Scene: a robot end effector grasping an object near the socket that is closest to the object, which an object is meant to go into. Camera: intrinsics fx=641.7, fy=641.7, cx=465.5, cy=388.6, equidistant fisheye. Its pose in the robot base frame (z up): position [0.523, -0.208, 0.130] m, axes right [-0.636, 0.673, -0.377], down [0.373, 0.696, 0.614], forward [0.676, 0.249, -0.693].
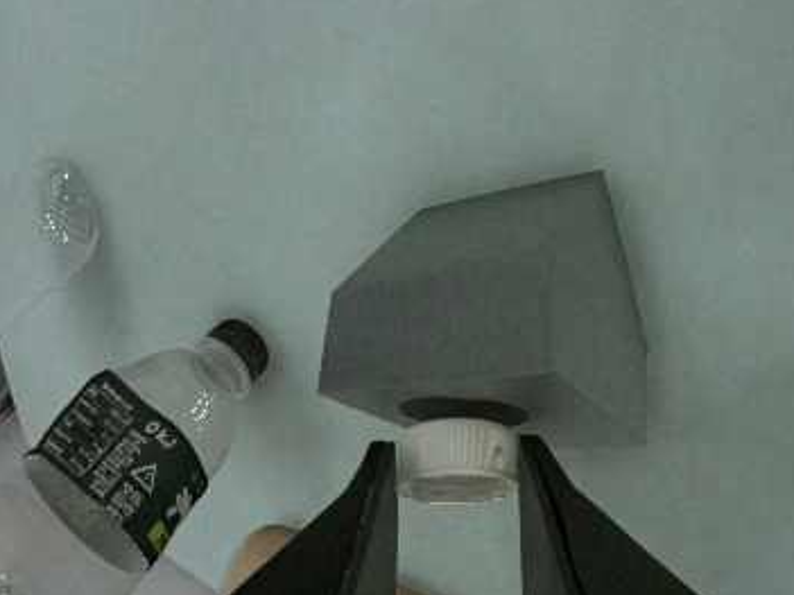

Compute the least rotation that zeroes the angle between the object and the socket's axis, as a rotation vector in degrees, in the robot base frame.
[-1, 8, -5]
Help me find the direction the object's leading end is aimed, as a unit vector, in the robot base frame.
[-0.06, -0.56, -0.83]
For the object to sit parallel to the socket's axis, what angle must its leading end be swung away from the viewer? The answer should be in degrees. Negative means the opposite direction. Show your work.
If it were straight, the object would be seen about 79° from end-on
It's seen about 71° from end-on
Its back end leans 79 - 71 = 8° toward the viewer, so its leading end points away from the viewer
=> -8
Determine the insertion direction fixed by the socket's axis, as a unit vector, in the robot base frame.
[-0.22, -0.55, -0.80]
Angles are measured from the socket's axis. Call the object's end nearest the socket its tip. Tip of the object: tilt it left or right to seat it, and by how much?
Right by 5°
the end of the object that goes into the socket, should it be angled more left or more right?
right
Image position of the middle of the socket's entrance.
[464, 414]
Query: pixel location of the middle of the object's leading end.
[456, 436]
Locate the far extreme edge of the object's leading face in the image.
[455, 454]
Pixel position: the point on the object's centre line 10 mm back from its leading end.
[457, 474]
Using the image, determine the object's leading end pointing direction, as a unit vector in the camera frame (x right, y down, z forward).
[-0.02, -0.92, 0.40]
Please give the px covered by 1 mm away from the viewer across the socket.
0.9
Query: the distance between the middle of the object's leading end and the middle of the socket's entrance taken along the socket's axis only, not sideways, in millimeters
6.0
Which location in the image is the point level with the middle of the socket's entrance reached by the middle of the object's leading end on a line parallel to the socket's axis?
[458, 413]
